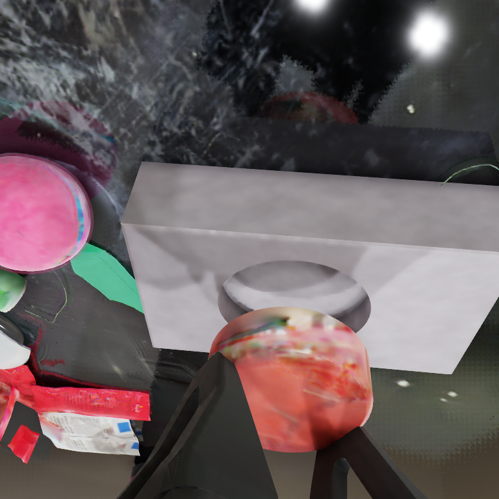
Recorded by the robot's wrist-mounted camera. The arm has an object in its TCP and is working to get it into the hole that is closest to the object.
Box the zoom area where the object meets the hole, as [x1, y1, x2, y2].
[189, 189, 499, 499]
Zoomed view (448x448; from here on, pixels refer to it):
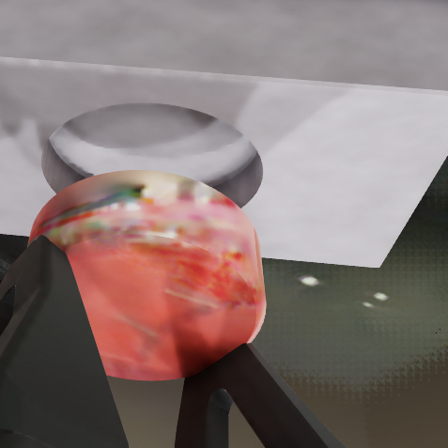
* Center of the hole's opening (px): (150,172)
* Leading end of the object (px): (143,249)
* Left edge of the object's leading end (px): (32,241)
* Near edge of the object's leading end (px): (148,165)
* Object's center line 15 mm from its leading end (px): (140,302)
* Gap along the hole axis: 21.3 mm
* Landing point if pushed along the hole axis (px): (148,171)
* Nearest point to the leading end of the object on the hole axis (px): (145,250)
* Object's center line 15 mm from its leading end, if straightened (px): (139,310)

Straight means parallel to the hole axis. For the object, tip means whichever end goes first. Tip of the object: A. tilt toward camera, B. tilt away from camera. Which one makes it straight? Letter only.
A

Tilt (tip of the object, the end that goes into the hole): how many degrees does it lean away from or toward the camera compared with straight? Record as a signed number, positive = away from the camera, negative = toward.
13°

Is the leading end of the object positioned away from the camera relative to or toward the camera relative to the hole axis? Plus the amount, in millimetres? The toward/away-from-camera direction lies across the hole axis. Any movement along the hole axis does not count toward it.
Toward, 0.4 mm
